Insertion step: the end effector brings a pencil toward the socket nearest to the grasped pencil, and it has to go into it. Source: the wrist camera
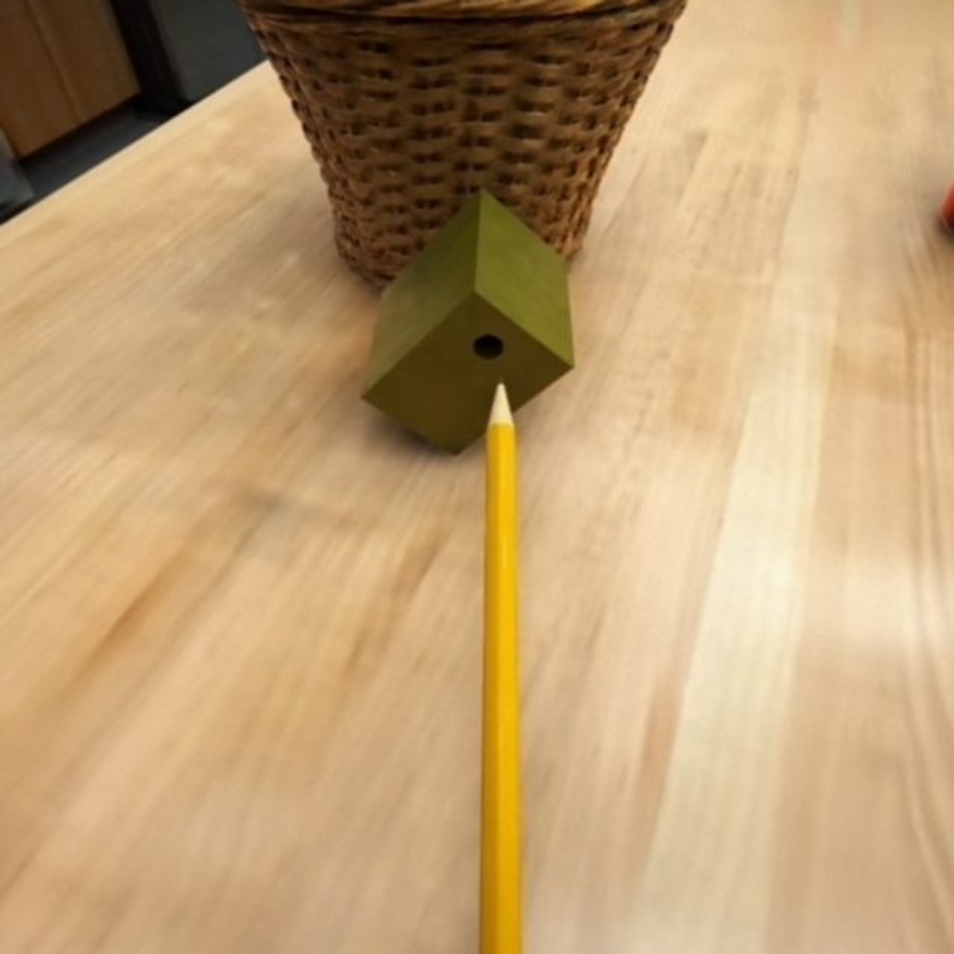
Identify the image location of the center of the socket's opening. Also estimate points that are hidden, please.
[488, 347]
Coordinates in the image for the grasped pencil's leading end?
[500, 377]
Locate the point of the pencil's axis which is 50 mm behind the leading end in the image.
[500, 543]
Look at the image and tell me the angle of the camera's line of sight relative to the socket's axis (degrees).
39°
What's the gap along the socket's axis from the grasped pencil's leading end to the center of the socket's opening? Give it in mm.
20.6 mm
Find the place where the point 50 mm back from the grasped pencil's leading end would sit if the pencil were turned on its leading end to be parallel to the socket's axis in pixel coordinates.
[497, 528]
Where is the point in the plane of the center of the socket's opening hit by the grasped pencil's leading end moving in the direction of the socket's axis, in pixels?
[501, 329]
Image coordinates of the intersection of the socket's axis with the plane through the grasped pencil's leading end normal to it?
[486, 395]
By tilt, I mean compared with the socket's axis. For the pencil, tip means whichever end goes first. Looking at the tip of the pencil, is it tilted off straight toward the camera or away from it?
Toward
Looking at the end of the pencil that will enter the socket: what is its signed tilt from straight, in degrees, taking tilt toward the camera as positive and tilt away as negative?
7°
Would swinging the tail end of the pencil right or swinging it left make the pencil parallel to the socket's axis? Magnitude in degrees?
left, 1°
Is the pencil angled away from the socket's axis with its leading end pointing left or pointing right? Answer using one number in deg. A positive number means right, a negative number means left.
-1
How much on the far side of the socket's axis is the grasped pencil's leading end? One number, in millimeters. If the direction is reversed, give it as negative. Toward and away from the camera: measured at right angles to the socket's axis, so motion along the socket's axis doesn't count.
-6.6
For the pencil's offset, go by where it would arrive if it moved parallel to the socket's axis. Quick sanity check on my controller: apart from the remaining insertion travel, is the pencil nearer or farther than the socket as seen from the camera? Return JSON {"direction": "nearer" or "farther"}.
{"direction": "nearer"}
